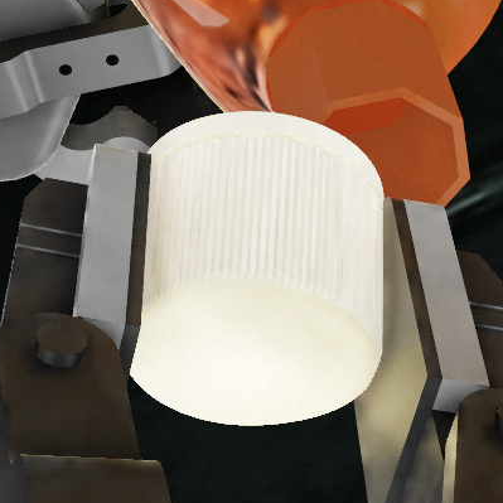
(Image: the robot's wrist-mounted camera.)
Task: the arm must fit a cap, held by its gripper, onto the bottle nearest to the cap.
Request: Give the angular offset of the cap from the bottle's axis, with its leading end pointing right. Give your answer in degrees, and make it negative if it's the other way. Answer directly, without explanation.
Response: 11

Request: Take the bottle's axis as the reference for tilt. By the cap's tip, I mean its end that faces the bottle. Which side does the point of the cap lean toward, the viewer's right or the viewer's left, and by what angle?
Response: The viewer's right, 11°

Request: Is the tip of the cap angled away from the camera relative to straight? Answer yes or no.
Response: no

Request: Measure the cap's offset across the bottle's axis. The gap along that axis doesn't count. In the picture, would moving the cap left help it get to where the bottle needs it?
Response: No

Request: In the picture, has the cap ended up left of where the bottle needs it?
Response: Yes

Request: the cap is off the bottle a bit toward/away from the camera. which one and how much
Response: toward, 4 mm

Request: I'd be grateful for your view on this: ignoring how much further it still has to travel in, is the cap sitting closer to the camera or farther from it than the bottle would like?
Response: closer
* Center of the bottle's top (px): (378,167)
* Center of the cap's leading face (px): (260,189)
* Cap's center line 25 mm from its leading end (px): (250,359)
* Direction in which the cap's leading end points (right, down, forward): [0.07, -0.71, 0.70]
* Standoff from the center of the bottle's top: 5 mm
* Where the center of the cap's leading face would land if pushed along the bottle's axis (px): (255,167)
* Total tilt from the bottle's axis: 15°
